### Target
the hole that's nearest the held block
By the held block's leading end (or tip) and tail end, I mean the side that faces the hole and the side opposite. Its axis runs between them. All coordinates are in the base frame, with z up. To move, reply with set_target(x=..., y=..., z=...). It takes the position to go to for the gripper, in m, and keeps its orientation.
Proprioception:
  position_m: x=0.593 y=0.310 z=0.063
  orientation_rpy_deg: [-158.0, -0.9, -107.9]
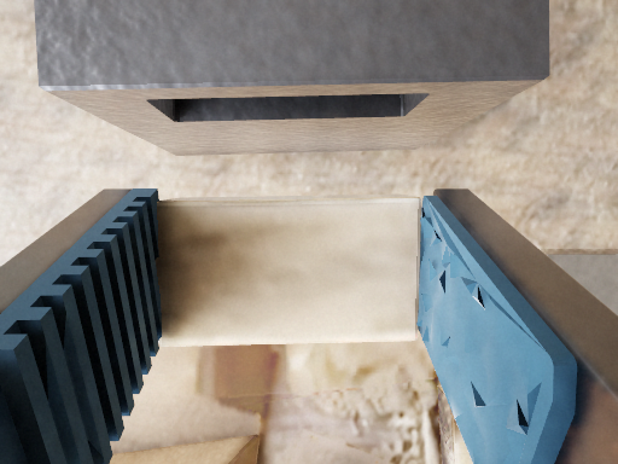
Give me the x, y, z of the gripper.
x=0.593 y=0.310 z=0.063
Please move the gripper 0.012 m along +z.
set_target(x=0.593, y=0.310, z=0.075)
